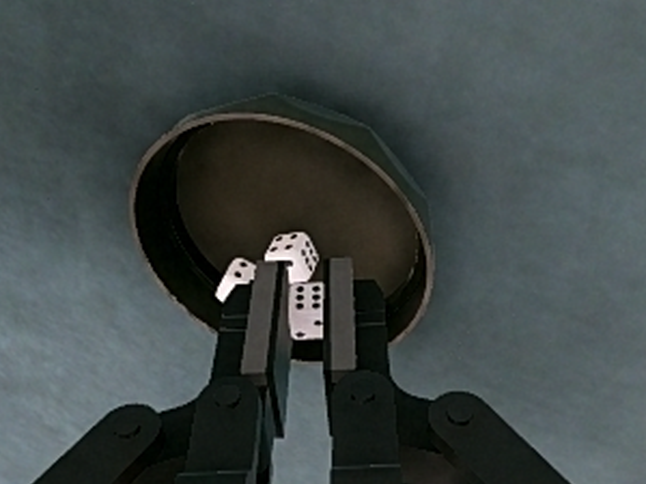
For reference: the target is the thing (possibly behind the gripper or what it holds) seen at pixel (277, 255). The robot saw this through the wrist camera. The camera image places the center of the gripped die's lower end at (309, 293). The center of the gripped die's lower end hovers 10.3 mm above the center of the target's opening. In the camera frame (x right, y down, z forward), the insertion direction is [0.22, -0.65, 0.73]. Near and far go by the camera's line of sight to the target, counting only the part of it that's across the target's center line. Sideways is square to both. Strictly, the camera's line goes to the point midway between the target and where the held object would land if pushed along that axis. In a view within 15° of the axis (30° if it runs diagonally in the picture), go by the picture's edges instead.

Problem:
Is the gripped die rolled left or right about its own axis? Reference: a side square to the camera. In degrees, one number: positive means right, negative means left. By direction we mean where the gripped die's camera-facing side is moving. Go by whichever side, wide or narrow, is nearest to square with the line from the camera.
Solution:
-4.2
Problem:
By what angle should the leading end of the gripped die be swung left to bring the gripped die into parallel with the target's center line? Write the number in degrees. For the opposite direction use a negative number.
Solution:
-18.0
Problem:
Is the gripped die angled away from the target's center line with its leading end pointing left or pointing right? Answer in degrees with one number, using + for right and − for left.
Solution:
-18.0
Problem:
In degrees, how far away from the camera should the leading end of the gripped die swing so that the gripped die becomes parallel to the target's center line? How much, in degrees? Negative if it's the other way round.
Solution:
+3.7
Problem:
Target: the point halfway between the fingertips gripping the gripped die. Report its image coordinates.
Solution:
(306, 307)
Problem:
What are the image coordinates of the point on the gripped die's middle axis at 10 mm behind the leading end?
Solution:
(309, 325)
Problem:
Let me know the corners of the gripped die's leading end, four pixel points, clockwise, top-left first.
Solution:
(286, 280), (330, 279), (332, 305), (290, 306)
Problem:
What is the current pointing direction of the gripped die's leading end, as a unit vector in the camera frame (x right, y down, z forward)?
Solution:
[-0.04, -0.79, 0.61]
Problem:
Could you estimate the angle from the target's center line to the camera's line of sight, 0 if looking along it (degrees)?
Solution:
44.0
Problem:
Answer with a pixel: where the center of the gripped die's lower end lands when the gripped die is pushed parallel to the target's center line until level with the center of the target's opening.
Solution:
(321, 267)
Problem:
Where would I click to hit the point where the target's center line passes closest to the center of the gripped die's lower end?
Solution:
(264, 280)
